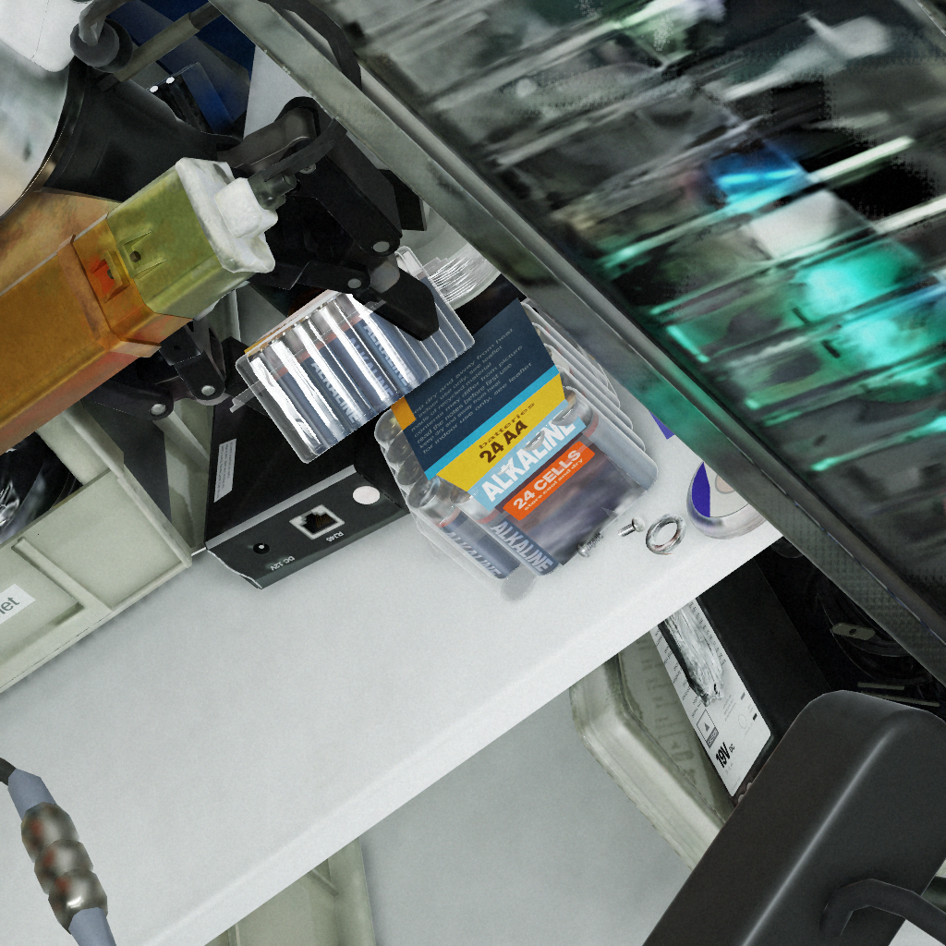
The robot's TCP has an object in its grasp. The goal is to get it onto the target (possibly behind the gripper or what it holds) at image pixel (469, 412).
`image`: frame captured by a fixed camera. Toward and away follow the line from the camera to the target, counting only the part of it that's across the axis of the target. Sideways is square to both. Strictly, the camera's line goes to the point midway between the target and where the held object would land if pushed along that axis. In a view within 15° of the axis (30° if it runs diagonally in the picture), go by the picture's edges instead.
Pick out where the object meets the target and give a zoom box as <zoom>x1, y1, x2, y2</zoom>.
<zoom>200, 180, 760, 740</zoom>
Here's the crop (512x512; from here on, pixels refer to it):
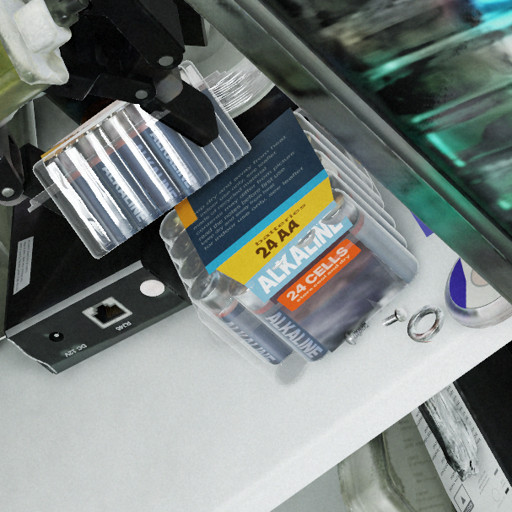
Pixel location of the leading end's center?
[175, 204]
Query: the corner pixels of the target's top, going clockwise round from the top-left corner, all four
[154, 223], [289, 103], [345, 201], [202, 325]
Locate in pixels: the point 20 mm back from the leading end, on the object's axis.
[145, 161]
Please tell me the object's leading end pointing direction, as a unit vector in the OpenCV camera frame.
[0.58, 0.82, 0.04]
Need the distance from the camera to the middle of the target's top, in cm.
124.0 cm
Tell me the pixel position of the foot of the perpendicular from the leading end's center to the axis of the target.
[208, 177]
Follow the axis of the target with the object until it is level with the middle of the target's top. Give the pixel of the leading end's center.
[214, 238]
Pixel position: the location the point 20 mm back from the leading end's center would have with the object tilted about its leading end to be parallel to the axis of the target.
[142, 175]
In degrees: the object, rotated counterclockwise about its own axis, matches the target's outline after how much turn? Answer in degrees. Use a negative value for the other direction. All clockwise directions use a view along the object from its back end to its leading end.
+16
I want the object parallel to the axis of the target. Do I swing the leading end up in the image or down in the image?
up
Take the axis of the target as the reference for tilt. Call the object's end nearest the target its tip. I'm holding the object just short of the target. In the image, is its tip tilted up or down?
Down
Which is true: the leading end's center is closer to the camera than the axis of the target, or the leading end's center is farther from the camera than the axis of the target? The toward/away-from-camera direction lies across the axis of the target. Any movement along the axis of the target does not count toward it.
farther
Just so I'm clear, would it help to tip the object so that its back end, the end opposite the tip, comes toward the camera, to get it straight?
Yes
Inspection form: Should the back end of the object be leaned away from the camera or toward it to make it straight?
The back end should be leaned 34° toward the camera.
